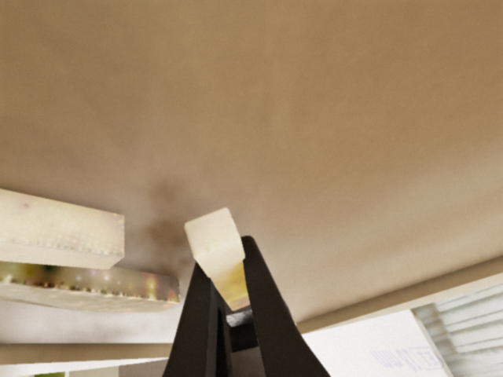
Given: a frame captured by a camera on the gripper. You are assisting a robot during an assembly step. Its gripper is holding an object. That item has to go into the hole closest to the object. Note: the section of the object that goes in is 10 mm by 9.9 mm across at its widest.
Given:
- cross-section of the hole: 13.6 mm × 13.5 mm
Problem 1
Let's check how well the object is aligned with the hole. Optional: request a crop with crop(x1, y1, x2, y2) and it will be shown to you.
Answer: crop(170, 237, 310, 377)
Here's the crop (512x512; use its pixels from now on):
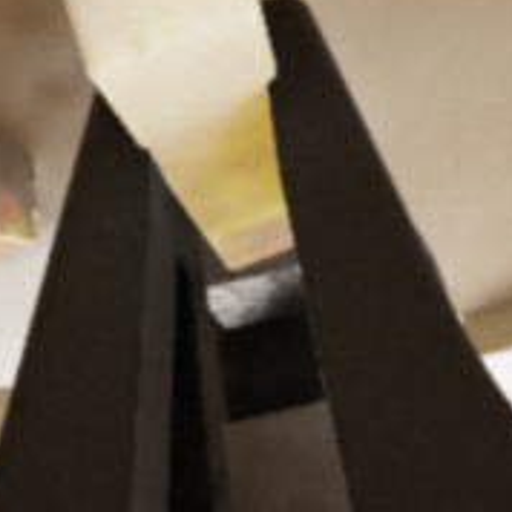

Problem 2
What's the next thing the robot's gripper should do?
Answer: Swing the object's tail end 3.0° down in the image, pivoting on its leading end. Twist it 11.6° clockwise, as seen from its tail end. Move the object 2.7 mm left and 8.7 mm down in the image. Then push it straight in.

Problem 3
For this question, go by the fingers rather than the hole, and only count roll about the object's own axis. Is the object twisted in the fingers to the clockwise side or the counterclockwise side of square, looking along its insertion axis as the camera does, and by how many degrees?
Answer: the counterclockwise side, 11.7 degrees

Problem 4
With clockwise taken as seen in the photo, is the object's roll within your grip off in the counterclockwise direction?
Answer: Yes

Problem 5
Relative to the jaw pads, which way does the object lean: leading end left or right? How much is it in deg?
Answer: Right, 1.0°
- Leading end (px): [259, 207]
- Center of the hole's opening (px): [255, 344]
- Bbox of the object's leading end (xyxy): [198, 141, 322, 277]
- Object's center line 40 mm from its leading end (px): [177, 22]
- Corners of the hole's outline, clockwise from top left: [183, 290], [307, 264], [331, 402], [200, 429]
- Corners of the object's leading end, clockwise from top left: [198, 177], [283, 141], [322, 238], [233, 277]
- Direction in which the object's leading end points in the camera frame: [0.11, 0.56, 0.82]
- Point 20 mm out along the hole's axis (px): [229, 309]

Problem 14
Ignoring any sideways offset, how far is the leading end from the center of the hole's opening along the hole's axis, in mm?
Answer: Unclear when looking along the axis: probably 15 to 30 mm. A side view would settle it.
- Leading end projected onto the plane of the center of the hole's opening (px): [282, 257]
